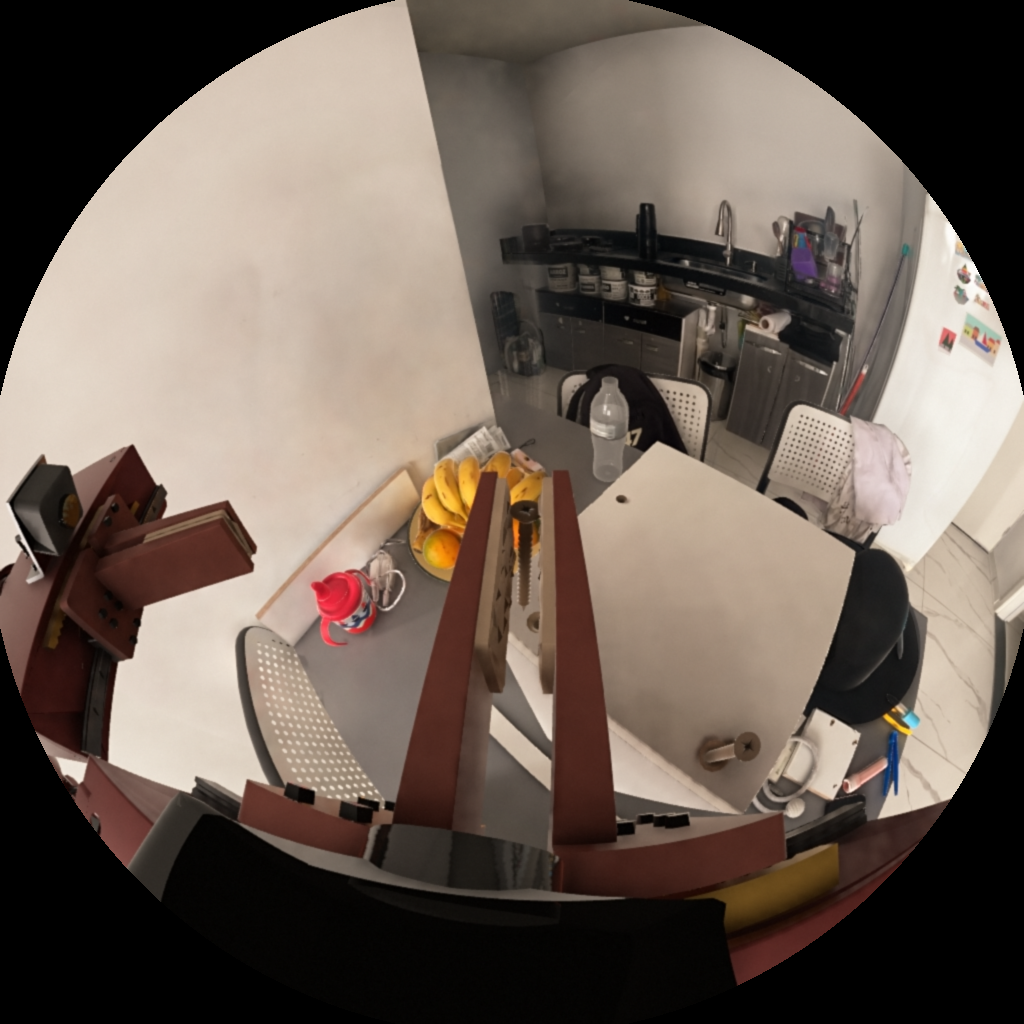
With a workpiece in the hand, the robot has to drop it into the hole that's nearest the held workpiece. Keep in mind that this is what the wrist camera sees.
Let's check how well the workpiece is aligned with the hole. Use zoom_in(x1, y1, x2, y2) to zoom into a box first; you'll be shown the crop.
zoom_in(430, 520, 580, 670)
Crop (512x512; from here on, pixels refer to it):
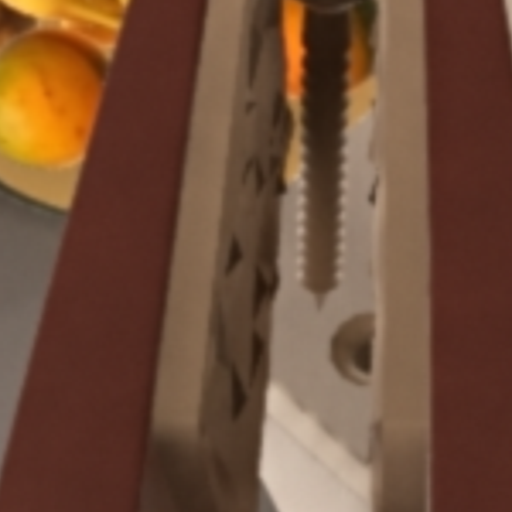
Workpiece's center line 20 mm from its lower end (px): [323, 146]
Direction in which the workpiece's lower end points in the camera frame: [0.01, 0.79, 0.61]
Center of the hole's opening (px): [370, 348]
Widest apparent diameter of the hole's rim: 69 px
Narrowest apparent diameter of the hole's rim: 61 px

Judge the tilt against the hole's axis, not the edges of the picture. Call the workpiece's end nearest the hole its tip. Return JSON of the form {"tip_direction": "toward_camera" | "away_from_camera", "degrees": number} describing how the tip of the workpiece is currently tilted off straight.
{"tip_direction": "toward_camera", "degrees": 8}
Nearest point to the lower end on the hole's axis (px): [357, 284]
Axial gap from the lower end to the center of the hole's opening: 13.2 mm

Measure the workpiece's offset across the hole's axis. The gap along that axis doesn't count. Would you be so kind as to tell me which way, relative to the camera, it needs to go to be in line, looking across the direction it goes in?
Away from the camera

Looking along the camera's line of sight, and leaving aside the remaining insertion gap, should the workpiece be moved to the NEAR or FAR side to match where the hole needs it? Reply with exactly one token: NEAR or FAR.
FAR

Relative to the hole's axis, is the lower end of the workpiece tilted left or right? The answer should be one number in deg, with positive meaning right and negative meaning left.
-10

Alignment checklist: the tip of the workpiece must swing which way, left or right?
right
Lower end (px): [319, 311]
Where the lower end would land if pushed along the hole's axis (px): [335, 373]
